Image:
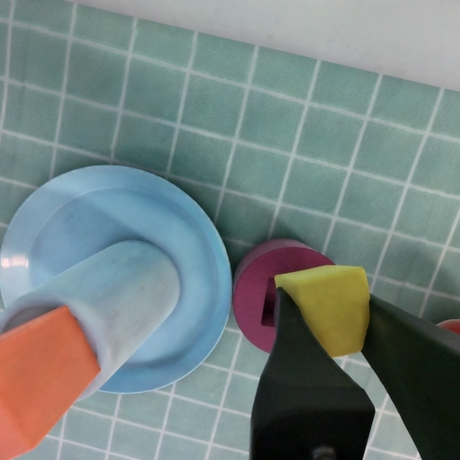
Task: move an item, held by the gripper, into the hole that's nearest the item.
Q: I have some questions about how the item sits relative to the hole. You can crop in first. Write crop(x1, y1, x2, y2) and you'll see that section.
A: crop(220, 200, 390, 370)
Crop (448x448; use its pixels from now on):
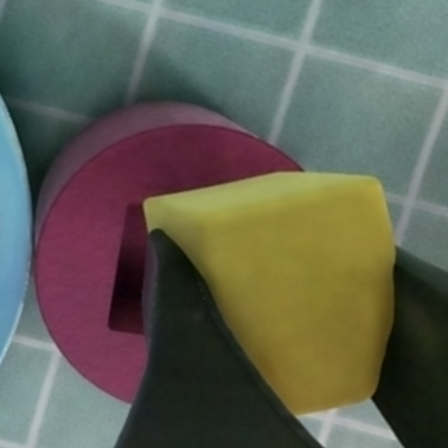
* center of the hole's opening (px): [187, 274]
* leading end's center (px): [229, 260]
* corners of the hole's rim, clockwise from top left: [127, 197], [272, 216], [247, 350], [106, 331]
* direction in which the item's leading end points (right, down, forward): [-0.07, 0.15, 0.99]
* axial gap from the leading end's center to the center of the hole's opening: 18.0 mm
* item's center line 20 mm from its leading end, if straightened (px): [265, 308]
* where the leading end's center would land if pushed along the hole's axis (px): [206, 229]
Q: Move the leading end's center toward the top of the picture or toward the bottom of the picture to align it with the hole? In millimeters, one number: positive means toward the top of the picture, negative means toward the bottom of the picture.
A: -12.3
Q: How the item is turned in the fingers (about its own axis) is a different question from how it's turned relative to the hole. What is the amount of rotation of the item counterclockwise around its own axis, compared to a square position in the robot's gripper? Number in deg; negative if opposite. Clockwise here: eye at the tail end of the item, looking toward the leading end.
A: 9
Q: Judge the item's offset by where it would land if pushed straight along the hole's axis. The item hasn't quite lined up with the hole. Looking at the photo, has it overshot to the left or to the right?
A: It has overshot to the right.
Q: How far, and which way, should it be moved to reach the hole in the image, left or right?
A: 4.2 mm left
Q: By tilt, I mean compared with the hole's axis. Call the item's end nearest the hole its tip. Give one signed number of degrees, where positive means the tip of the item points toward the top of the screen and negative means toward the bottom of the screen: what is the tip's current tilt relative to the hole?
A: -15
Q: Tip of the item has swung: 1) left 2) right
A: 1
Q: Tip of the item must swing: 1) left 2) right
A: 2
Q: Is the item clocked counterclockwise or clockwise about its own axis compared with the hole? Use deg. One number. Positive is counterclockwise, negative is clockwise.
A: 16
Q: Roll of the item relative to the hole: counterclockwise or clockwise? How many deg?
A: counterclockwise, 16°
